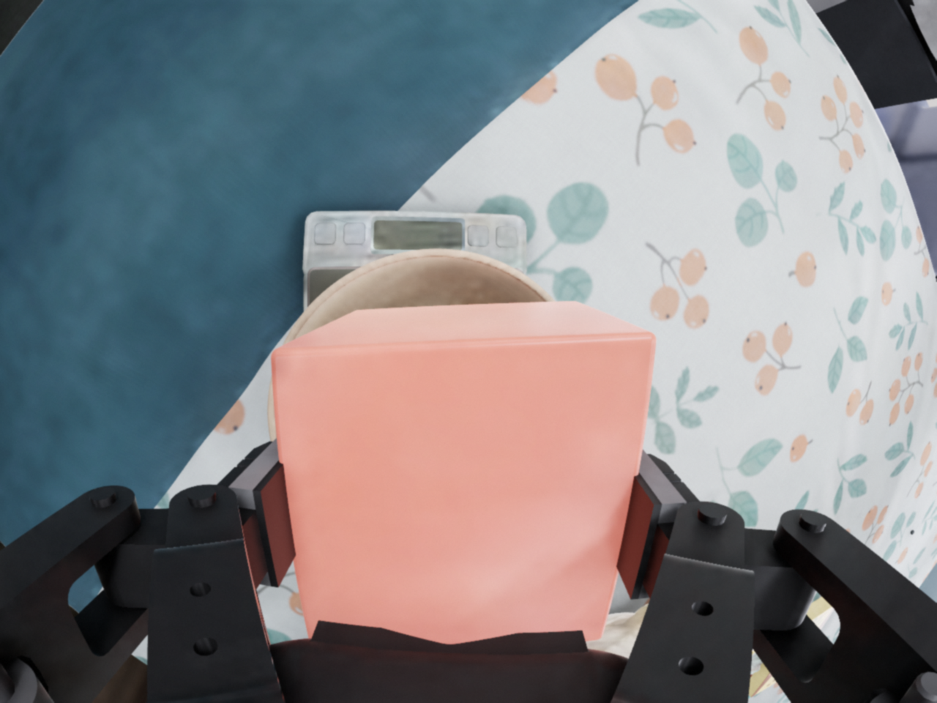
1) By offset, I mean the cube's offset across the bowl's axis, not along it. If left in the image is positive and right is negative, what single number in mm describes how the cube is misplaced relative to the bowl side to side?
-9.2 mm
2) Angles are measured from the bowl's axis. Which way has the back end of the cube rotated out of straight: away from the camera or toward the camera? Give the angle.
Toward the camera, 4°
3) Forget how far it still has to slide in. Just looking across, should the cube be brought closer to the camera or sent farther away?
farther away
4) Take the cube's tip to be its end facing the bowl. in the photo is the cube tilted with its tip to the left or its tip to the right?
right
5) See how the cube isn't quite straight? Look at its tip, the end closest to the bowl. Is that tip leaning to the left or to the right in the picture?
Right
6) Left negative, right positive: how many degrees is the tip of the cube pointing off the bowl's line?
9°
